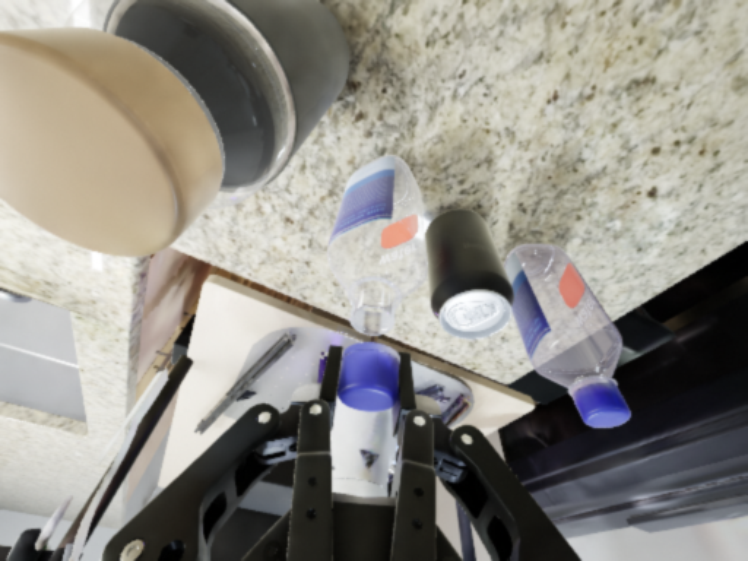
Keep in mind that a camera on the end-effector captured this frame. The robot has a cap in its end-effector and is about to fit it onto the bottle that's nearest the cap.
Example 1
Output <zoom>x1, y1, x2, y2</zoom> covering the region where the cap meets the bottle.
<zoom>310, 290, 470, 450</zoom>
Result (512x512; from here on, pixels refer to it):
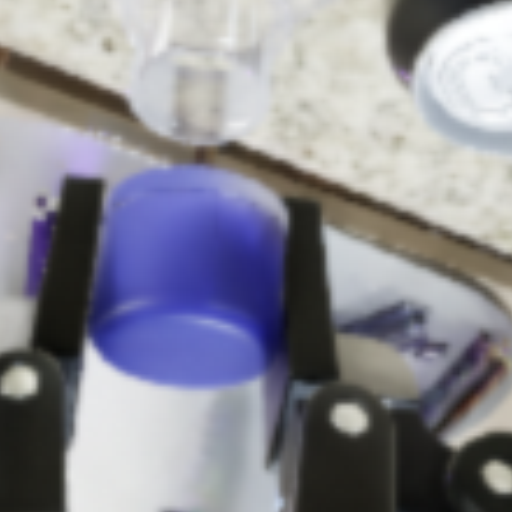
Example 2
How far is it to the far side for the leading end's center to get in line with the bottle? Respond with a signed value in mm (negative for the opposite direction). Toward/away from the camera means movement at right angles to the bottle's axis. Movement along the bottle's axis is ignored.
-7.1
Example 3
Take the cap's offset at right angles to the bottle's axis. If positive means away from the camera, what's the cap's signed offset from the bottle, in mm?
+7.1 mm
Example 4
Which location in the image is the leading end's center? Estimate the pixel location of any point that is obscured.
(196, 216)
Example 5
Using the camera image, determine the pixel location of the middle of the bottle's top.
(199, 97)
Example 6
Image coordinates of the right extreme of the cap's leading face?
(288, 225)
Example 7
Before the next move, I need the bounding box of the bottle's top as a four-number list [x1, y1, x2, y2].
[128, 46, 271, 144]
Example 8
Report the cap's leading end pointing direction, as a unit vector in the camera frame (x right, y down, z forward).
[0.08, -0.72, 0.69]
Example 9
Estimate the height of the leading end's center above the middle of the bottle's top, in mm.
19.5 mm
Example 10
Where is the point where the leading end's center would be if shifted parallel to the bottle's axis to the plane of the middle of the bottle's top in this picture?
(204, 124)
